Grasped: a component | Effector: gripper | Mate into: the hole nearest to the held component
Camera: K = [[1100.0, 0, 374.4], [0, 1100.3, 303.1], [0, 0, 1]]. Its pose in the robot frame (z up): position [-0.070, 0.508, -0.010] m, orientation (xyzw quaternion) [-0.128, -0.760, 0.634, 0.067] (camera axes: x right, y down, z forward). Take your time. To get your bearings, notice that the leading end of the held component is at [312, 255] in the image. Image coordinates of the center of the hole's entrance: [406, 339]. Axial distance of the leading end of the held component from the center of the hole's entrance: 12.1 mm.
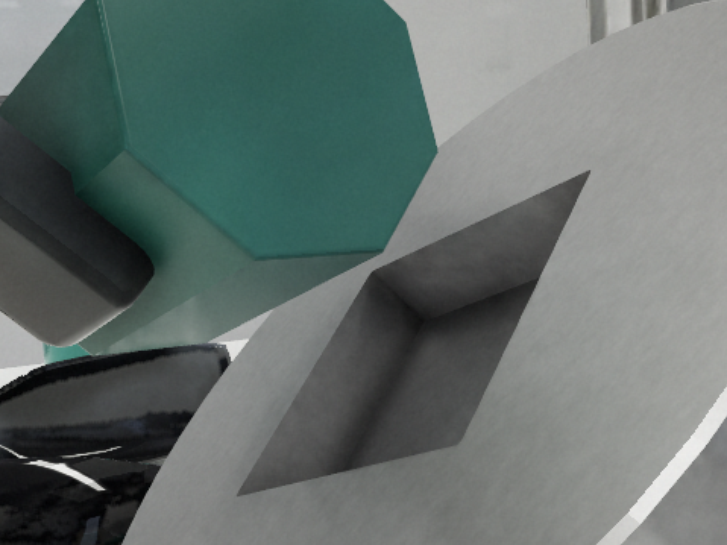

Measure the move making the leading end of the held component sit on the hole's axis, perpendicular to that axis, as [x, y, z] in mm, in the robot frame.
[0.3, 11.1, -0.2]
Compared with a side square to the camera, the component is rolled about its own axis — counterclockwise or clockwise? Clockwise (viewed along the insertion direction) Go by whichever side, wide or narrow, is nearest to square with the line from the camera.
counterclockwise
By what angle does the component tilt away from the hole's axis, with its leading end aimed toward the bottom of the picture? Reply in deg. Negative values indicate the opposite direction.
-2
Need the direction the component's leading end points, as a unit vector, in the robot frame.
[-0.70, -0.01, -0.72]
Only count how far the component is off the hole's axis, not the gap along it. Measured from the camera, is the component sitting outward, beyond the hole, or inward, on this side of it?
Outward
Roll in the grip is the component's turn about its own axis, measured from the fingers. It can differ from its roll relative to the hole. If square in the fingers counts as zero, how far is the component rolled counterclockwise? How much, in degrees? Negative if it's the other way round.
1
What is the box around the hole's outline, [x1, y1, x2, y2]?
[234, 168, 592, 497]
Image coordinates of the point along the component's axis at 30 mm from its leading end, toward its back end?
[118, 85]
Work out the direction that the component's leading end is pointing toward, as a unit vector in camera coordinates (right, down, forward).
[0.71, 0.62, 0.32]
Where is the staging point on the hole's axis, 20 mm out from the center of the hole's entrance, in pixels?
[282, 222]
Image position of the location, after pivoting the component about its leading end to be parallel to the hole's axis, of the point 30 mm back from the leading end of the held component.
[124, 79]
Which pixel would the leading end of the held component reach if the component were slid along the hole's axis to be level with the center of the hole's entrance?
[380, 320]
